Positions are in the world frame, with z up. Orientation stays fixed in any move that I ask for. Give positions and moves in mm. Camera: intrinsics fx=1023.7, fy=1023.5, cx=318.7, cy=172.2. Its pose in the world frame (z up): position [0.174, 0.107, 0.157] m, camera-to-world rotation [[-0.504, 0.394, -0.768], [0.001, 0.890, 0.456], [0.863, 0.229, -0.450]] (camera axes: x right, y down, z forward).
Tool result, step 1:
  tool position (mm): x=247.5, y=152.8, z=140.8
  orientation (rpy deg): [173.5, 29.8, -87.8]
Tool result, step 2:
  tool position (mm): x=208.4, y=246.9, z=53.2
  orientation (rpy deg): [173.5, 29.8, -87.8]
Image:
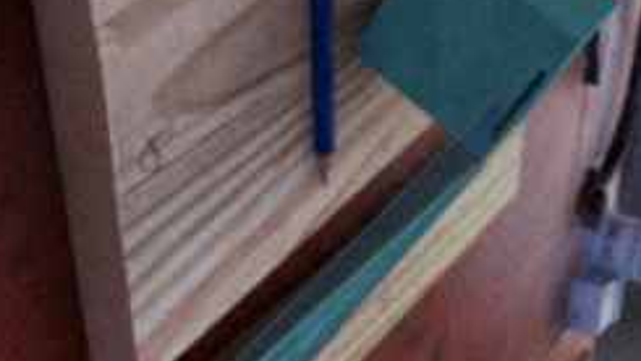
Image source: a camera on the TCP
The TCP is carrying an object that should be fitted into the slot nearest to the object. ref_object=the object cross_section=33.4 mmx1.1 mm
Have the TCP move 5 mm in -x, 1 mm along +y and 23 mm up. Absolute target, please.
x=203.4, y=247.9, z=76.2
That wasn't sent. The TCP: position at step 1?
x=247.5, y=152.8, z=140.8
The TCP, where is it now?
x=208.4, y=246.9, z=53.2
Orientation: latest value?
[173.5, 29.8, -87.8]
